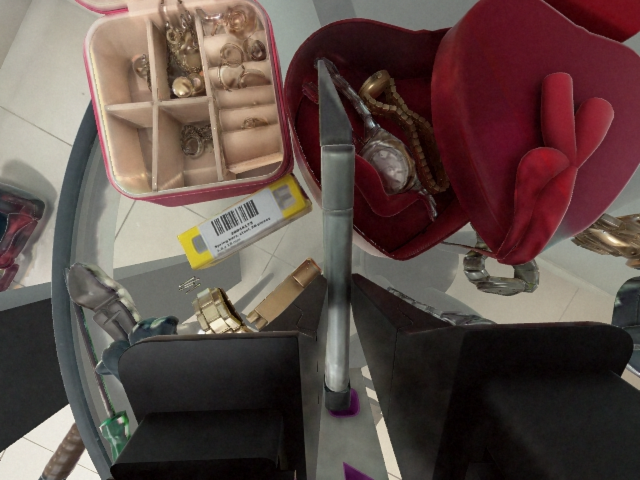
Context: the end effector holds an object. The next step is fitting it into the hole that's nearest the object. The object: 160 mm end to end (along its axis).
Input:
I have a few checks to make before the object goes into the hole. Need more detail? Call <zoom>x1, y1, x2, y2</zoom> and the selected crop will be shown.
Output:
<zoom>270, 320, 400, 450</zoom>
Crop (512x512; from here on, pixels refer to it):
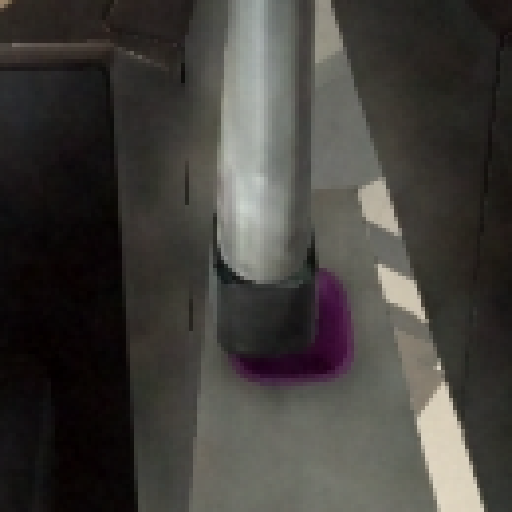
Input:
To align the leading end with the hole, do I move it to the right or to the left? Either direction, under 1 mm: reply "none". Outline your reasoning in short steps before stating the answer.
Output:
Leading end at [263, 313], hole at [288, 321]
Gap along the axis ≈ 1.8 mm
Pushed straight in, it lands at [263, 322]
Its miss has a component of 25.0 px to the left
Scale that way ≈ 6.95 px/mm
Offset = 25.0 / 6.95 = 3.6 mm
So: Right
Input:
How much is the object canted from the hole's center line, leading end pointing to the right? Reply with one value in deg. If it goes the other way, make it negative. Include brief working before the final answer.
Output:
Leading end at [263, 313]
50 mm back along its center line: [264, 29]
If it were straight, that would be at [255, 32]
The difference has a component of 8.6 px to the right
At about 8.0 px/mm, that's 8.6 / 8.0 = 1.1 mm
Its back end leans asin(1.1 / 50) = 1° that way, so its leading end points to the left
So: -1
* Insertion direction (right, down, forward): [0.04, 0.94, 0.34]
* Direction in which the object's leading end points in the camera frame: [0.02, 0.94, 0.33]
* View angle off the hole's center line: 35 degrees
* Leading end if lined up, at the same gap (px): [288, 312]
